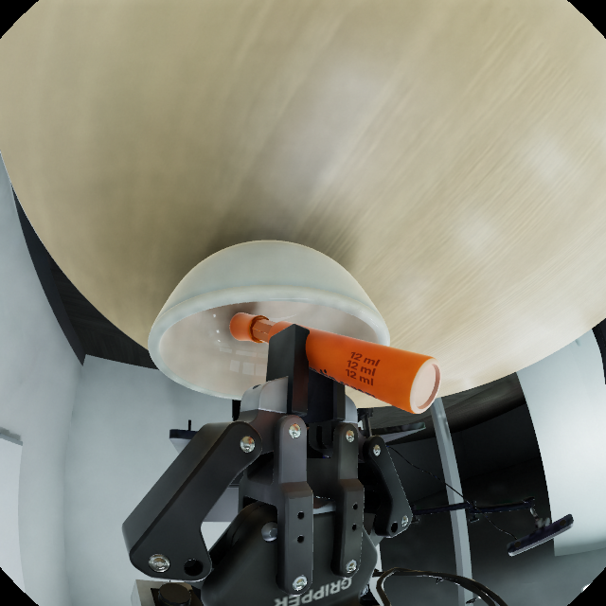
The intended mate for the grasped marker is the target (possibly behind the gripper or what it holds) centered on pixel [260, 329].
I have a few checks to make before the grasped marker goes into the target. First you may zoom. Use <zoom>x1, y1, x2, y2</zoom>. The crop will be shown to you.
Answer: <zoom>210, 290, 310, 390</zoom>
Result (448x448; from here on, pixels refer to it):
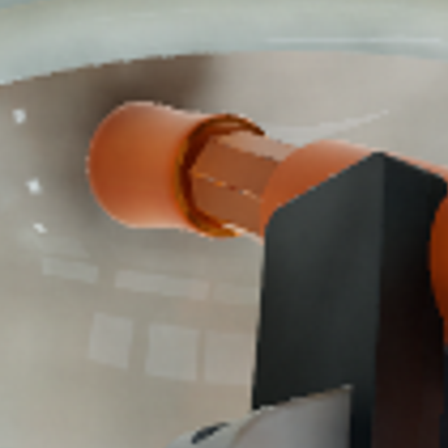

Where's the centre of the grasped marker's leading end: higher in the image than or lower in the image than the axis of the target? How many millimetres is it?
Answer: lower, 0.2 mm

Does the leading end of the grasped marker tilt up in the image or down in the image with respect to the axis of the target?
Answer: up

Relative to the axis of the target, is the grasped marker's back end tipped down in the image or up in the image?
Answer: down

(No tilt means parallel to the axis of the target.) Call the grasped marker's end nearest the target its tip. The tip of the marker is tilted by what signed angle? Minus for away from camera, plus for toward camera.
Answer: -6°

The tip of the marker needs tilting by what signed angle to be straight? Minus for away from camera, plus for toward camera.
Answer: +6°

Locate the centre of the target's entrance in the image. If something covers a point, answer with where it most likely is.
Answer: (227, 176)

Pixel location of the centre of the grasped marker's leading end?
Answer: (233, 178)

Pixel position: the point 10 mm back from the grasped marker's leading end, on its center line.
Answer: (265, 190)

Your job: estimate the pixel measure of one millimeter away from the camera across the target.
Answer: 6.2

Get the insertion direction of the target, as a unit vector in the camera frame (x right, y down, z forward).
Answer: [-0.63, 0.01, 0.77]

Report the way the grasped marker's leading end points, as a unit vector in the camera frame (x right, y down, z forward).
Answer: [-0.54, -0.07, 0.84]

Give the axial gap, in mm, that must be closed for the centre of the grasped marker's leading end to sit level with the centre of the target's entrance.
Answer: 1.8 mm

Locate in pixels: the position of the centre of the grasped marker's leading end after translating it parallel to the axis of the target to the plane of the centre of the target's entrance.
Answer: (227, 177)

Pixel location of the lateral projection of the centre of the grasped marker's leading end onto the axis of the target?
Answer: (233, 177)

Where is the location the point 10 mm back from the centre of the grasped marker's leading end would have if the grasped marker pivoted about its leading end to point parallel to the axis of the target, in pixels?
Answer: (273, 184)

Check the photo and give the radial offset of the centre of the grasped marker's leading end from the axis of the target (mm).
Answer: 0.2 mm
